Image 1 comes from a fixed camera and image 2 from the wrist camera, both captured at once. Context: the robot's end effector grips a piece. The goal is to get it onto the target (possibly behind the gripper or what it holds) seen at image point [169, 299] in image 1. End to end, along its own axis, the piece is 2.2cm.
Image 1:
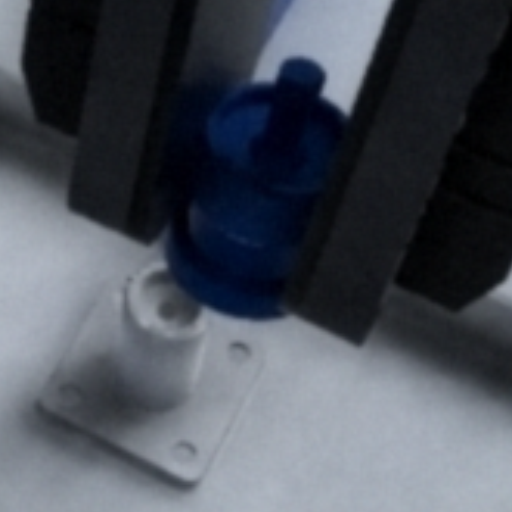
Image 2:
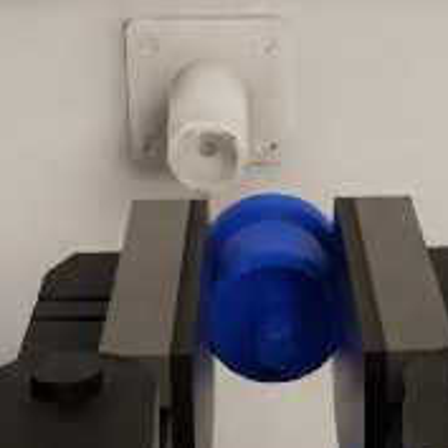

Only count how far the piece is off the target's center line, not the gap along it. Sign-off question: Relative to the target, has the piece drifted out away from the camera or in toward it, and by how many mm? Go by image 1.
In toward the camera, 4 mm
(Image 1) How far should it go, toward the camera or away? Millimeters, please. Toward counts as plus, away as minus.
-4 mm
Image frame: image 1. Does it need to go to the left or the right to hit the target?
left
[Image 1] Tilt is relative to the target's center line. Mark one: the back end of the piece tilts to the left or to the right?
right
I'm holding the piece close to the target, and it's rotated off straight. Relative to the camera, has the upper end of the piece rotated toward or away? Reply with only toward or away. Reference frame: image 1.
away
